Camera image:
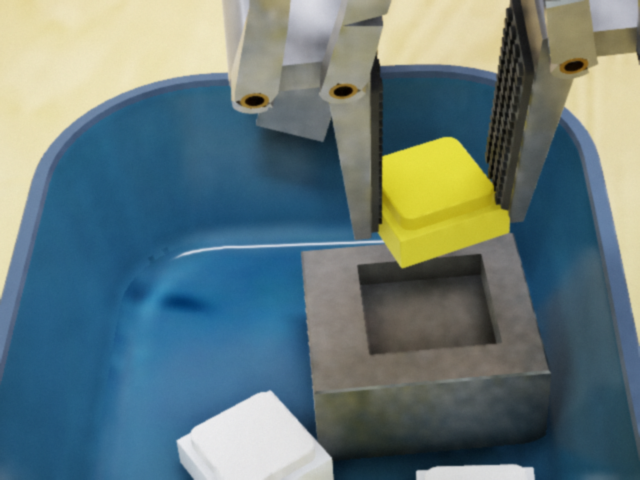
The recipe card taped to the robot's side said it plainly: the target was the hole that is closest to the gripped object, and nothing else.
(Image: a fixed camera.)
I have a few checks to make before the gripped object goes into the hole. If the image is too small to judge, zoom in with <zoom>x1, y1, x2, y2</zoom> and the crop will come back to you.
<zoom>260, 80, 610, 430</zoom>
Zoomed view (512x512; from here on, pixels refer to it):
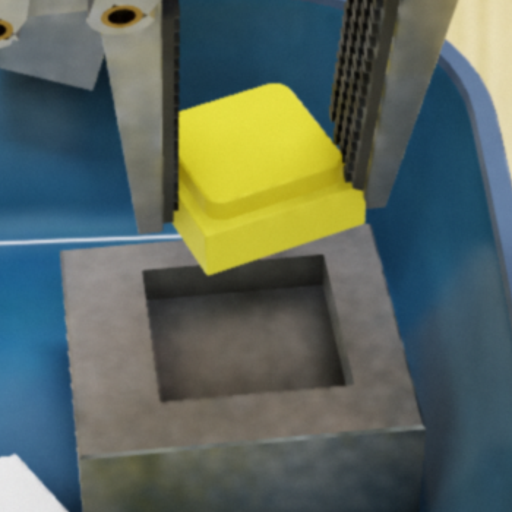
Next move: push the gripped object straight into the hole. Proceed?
Not yet. Roll the gripped object 18° clockwise, as seen from its upper end. Then guide it straight in.
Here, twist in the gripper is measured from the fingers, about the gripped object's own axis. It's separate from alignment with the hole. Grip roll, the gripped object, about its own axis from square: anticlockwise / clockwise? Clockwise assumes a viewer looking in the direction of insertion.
Anticlockwise
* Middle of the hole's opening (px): (244, 325)
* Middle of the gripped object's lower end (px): (249, 198)
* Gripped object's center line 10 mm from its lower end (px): (248, 156)
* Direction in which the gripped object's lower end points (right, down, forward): [0.07, 0.74, 0.67]
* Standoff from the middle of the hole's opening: 31.2 mm
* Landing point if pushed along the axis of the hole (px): (249, 320)
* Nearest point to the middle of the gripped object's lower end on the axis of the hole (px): (244, 203)
